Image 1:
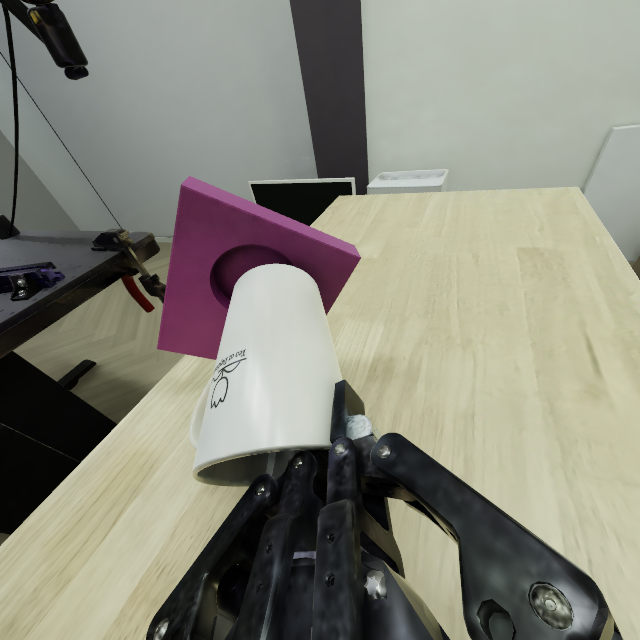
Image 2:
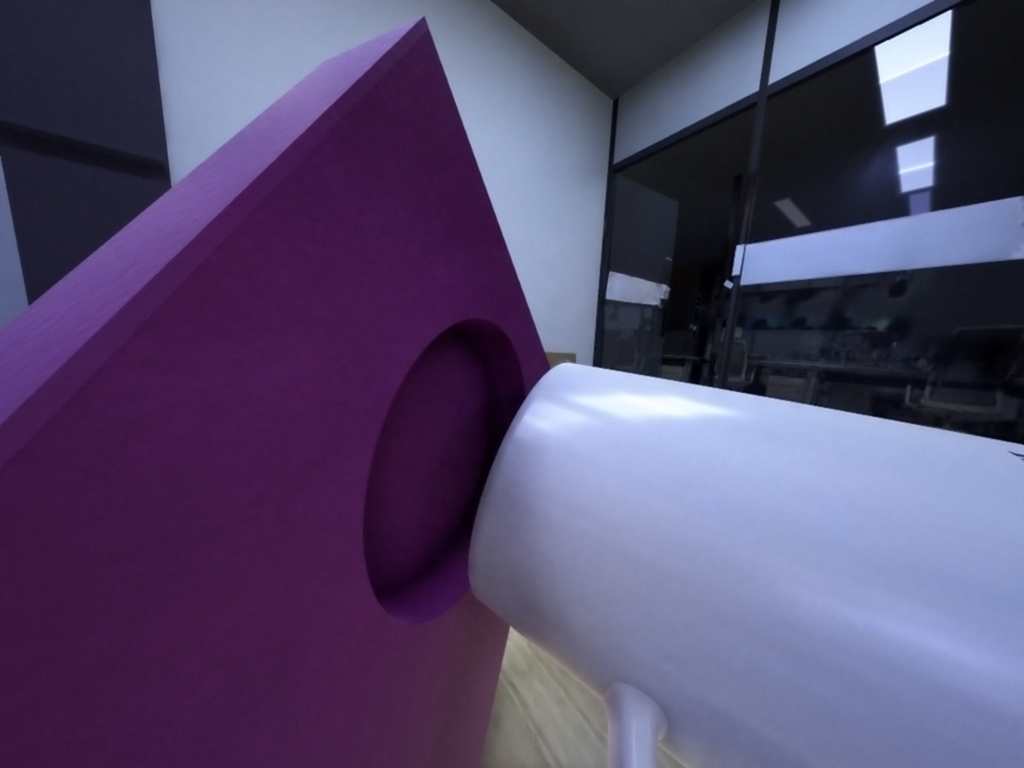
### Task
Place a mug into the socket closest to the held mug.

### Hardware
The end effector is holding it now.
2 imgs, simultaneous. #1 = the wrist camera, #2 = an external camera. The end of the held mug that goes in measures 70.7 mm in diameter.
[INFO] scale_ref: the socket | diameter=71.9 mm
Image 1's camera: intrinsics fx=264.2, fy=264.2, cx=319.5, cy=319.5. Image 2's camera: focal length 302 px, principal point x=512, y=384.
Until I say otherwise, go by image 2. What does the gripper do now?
Tilt the mug's rear end 11° toward the top of the picture, pivoting on its leading end. Move the mug 18 mm toward the viewer. Then guide it straight in.
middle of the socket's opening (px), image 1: x=256, y=285
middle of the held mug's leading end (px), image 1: x=277, y=294
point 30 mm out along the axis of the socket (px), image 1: x=254, y=307
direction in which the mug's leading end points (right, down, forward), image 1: [-0.10, -0.78, 0.62]
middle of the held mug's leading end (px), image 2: x=531, y=469
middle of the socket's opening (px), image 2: x=478, y=458
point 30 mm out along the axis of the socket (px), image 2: x=595, y=483
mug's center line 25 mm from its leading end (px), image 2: x=614, y=506
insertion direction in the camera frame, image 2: [-0.92, -0.09, 0.38]
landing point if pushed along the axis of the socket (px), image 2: x=502, y=463
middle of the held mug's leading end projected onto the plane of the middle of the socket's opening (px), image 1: x=277, y=288
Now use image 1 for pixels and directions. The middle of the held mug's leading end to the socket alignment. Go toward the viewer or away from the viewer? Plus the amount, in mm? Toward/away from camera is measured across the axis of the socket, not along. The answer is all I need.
toward, 2 mm
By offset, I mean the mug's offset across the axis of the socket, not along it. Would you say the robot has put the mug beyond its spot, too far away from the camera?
Yes
